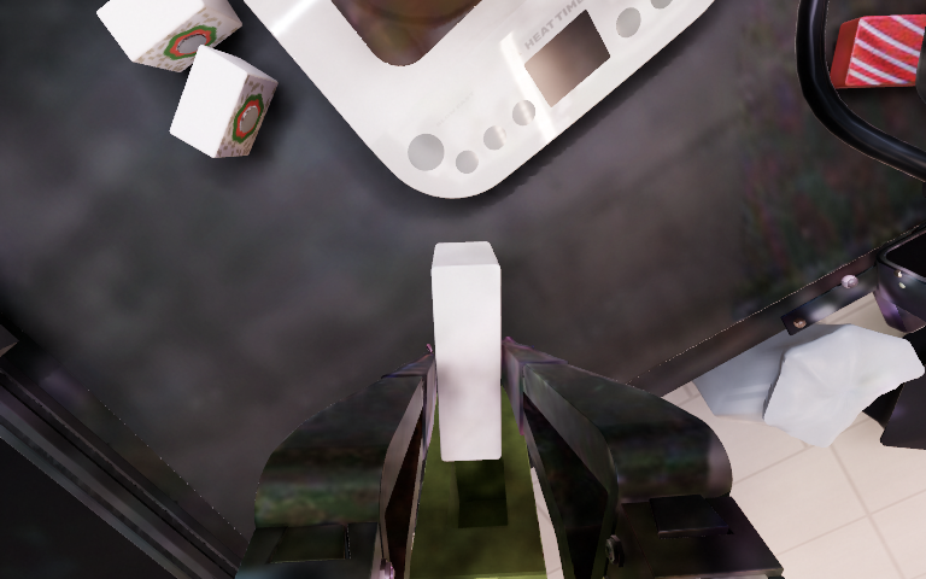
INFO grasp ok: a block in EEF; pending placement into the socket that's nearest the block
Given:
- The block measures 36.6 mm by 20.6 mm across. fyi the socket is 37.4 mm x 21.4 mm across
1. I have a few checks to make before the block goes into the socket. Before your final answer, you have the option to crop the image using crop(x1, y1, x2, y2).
crop(270, 149, 700, 579)
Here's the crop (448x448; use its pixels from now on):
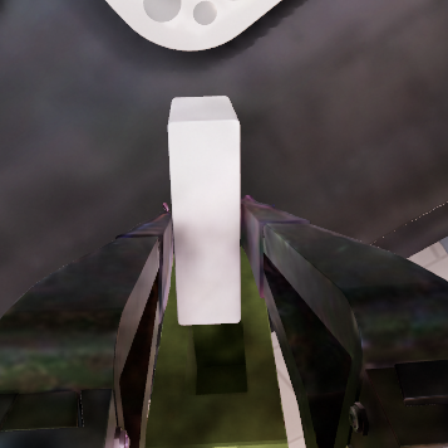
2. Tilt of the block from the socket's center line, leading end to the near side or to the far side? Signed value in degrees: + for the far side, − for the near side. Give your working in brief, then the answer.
Leading end at [207, 291]
50 mm back along its center line: [203, 161]
If it were straight, that would be at [190, 164]
The difference has a component of 1.4 px to the far side
At about 1.08 px/mm, that's 1.4 / 1.08 = 1.3 mm
Its rear end leans asin(1.3 / 50) = 1° that way, so its leading end points to the near side
Final answer: -1
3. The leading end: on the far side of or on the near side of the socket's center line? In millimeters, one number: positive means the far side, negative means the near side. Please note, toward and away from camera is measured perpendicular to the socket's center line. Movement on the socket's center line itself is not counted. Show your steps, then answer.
Leading end at [207, 291], socket at [215, 351]
Gap along the axis ≈ 22.3 mm
Pushed straight in, it lands at [213, 340]
Its miss has a component of 10.9 px to the far side
Scale that way ≈ 1.97 px/mm
Offset = 10.9 / 1.97 = 5.5 mm
Final answer: 5.5
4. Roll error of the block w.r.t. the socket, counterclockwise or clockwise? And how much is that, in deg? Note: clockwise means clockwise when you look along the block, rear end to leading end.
Counterclockwise, 4°
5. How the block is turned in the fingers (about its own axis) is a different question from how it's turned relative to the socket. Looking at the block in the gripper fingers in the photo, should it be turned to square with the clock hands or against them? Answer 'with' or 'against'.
against
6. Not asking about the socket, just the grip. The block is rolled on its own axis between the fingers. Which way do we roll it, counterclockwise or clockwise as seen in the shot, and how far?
Counterclockwise, 2°
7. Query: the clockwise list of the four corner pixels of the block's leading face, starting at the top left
[179, 265], [230, 263], [241, 323], [178, 326]
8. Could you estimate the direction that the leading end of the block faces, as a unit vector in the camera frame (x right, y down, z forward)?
[0.03, 0.96, 0.29]
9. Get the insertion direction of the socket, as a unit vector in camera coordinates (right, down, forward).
[0.12, 0.94, 0.32]
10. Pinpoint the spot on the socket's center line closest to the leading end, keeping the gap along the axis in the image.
[209, 300]
